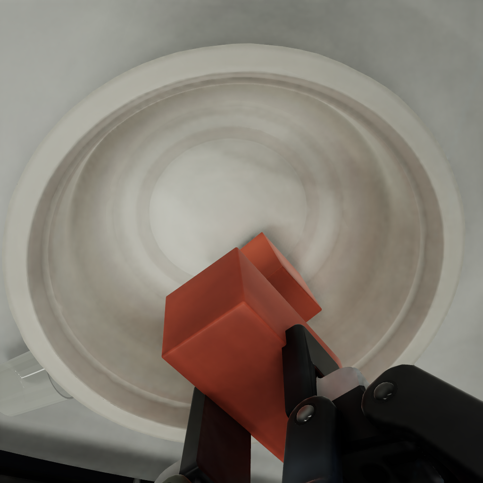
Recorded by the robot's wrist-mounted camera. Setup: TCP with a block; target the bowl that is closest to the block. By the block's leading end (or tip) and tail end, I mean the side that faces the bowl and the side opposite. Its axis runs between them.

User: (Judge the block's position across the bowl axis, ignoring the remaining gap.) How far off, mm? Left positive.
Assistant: -1.9 mm
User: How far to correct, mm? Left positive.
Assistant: 1.9 mm
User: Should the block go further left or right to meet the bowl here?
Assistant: left
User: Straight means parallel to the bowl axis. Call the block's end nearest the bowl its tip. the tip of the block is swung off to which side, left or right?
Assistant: right
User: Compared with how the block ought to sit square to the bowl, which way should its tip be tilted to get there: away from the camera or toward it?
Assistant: Away from the camera
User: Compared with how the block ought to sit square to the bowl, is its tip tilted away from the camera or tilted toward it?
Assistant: Toward it
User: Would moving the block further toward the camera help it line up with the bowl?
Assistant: Yes
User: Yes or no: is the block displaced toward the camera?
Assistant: No
